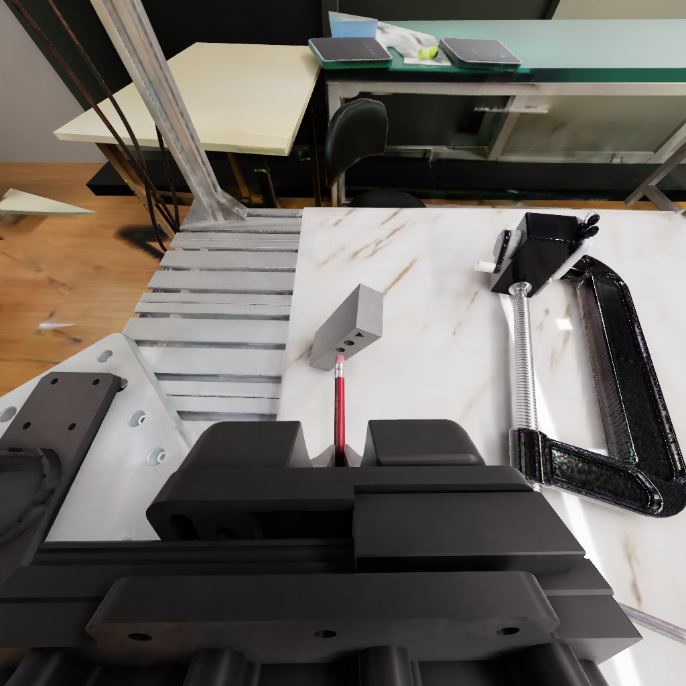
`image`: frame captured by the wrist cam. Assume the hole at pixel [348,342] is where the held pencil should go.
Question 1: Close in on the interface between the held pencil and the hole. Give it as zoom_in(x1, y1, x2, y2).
zoom_in(310, 310, 410, 410)
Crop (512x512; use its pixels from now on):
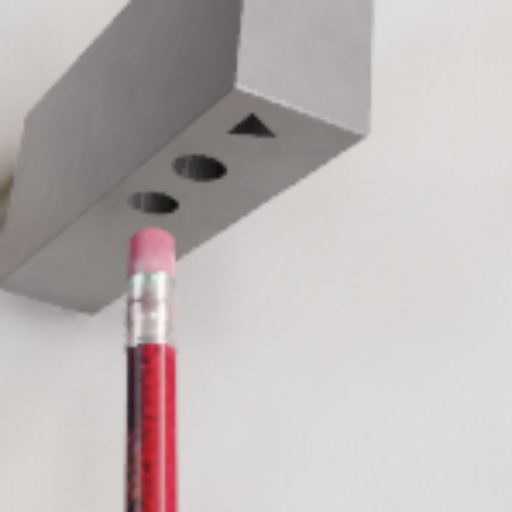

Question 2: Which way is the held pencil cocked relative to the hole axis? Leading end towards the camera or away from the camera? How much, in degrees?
Away, 3°

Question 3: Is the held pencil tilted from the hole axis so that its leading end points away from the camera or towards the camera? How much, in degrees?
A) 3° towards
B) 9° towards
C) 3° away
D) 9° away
C

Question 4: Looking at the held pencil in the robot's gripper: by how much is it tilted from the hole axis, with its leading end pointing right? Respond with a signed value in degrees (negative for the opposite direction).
-6

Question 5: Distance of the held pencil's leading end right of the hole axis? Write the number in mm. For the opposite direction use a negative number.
-6.2

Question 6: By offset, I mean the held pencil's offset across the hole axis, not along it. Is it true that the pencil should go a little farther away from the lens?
No
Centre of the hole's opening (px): x=198, y=168
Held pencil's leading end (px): x=151, y=236
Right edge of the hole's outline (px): x=226, y=171
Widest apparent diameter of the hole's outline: 56 px
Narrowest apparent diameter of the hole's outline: 26 px
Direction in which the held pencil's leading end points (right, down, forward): [-0.01, -0.86, 0.50]
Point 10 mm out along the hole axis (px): x=192, y=225
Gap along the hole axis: 10.8 mm
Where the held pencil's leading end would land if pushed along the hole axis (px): x=159, y=175
